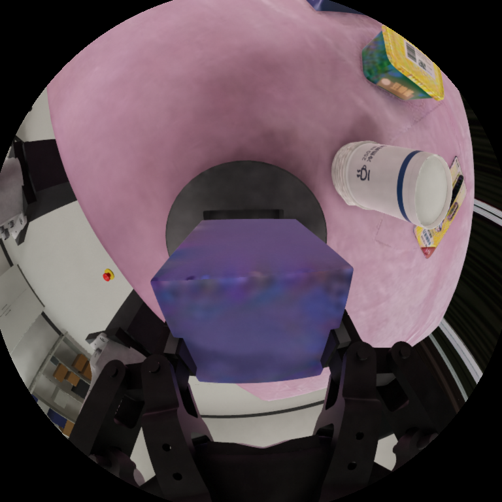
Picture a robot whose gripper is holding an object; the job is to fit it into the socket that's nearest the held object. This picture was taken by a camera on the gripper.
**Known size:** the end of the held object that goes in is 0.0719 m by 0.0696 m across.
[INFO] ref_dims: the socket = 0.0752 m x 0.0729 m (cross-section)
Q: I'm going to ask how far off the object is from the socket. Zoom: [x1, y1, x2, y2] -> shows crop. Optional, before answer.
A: [130, 140, 420, 430]
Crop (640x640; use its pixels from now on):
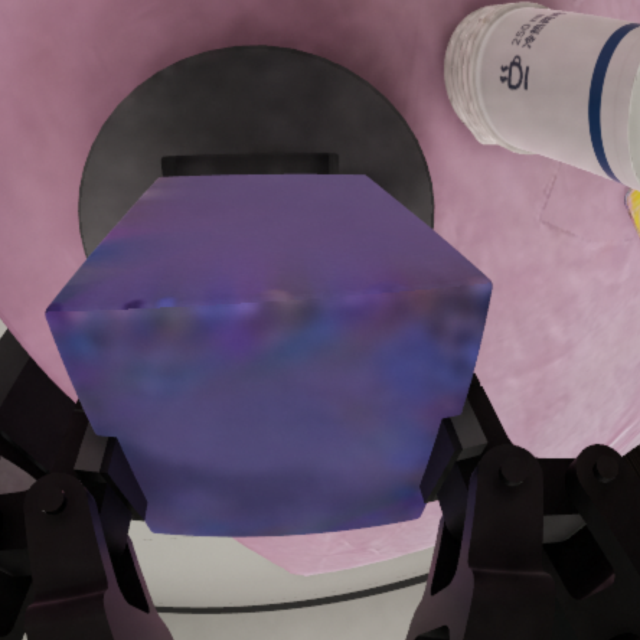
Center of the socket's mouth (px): [255, 240]
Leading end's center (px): [267, 277]
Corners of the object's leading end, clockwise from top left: [157, 176], [374, 173], [356, 357], [179, 360]
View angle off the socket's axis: 27°
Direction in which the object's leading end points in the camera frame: [-0.02, -0.37, 0.93]
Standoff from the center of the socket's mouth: 34.5 mm
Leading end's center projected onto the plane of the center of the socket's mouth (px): [266, 233]
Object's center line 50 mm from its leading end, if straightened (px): [269, 386]
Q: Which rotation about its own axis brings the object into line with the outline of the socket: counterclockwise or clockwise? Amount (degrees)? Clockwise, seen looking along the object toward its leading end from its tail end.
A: 0°
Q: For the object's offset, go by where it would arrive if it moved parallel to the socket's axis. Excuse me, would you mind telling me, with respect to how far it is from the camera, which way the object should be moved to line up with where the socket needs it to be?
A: Farther from the camera
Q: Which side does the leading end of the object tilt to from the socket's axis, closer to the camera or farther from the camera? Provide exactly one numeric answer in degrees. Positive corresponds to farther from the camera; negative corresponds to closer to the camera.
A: 5
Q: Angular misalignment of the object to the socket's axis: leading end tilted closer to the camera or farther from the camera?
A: Farther
